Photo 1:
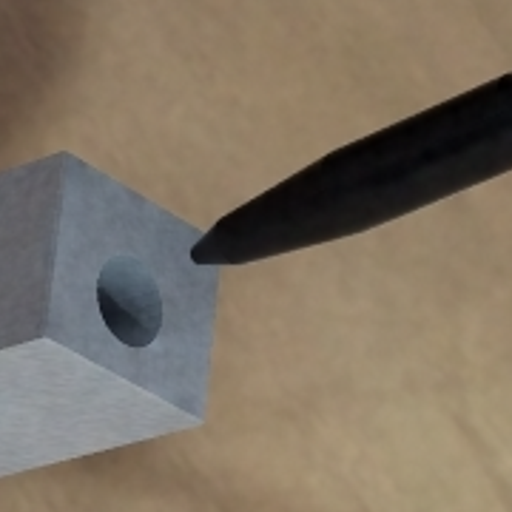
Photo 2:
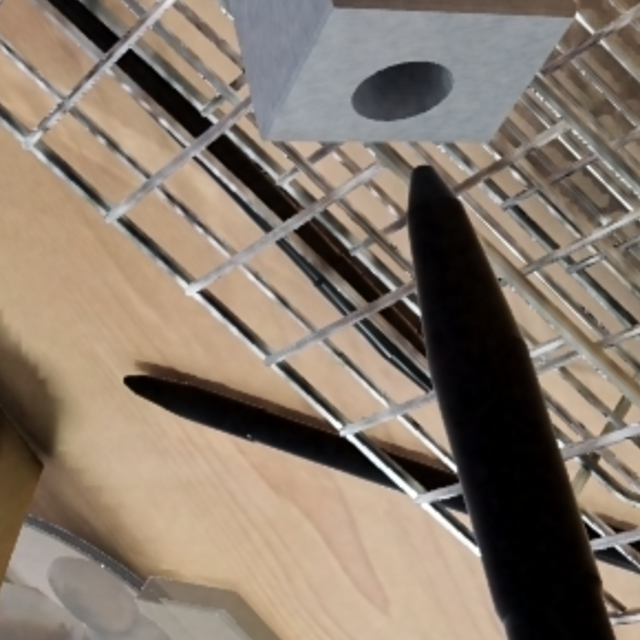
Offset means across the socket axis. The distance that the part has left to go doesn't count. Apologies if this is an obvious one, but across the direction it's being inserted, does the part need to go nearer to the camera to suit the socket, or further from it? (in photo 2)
further

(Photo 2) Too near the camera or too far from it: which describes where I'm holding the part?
Too near the camera.

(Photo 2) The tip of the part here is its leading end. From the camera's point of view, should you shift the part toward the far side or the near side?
The far side

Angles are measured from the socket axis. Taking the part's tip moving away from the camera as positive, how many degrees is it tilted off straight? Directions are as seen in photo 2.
5.0°

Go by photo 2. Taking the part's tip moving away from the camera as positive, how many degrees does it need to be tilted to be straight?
-5.0°

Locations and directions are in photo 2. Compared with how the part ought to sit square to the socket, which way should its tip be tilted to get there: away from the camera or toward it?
Toward it
